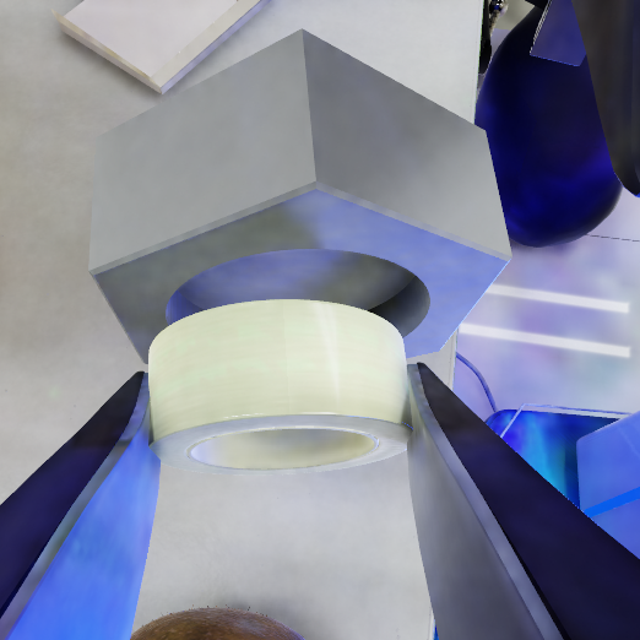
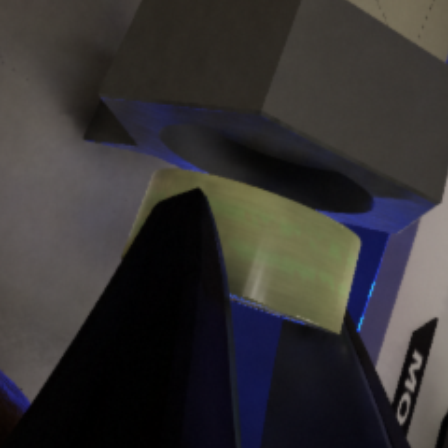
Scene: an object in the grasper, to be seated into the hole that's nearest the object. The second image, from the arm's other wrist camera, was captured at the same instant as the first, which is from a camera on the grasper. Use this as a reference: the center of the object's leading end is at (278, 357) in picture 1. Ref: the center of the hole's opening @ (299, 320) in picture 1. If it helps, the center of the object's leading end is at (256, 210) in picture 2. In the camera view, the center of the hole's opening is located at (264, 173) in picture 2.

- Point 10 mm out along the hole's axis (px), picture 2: (249, 216)
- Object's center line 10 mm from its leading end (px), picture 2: (240, 258)
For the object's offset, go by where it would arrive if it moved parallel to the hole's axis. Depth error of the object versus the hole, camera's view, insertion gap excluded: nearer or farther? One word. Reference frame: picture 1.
nearer
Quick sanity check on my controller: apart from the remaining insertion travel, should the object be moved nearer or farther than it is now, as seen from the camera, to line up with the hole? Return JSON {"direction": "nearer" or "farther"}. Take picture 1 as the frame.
{"direction": "farther"}
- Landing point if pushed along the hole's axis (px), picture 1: (275, 311)
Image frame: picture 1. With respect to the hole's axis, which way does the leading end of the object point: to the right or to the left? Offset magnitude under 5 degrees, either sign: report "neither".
neither
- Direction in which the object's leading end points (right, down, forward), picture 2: [0.30, -0.88, 0.36]
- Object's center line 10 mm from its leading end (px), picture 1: (281, 409)
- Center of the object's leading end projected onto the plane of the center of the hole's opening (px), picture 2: (270, 168)
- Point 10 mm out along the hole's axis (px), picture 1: (302, 368)
